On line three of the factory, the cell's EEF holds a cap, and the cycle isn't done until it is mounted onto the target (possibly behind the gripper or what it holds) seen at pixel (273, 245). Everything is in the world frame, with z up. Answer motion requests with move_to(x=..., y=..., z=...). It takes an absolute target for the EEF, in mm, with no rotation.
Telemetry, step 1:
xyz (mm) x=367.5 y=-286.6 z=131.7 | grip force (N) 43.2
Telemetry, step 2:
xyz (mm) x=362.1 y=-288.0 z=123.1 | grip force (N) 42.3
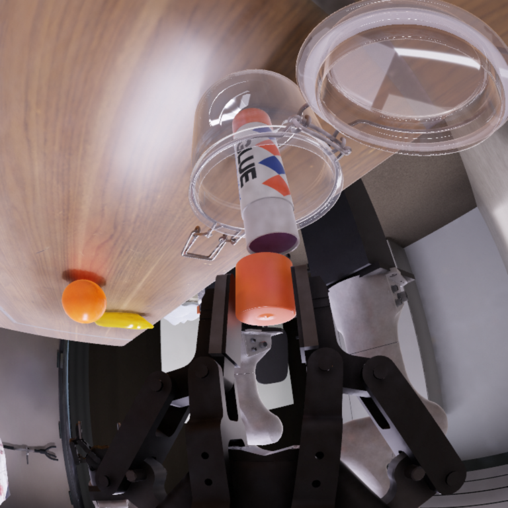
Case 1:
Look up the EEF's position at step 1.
x=367.5 y=-286.6 z=131.7
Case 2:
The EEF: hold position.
move_to(x=362.1, y=-288.0, z=123.1)
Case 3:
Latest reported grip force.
42.3 N
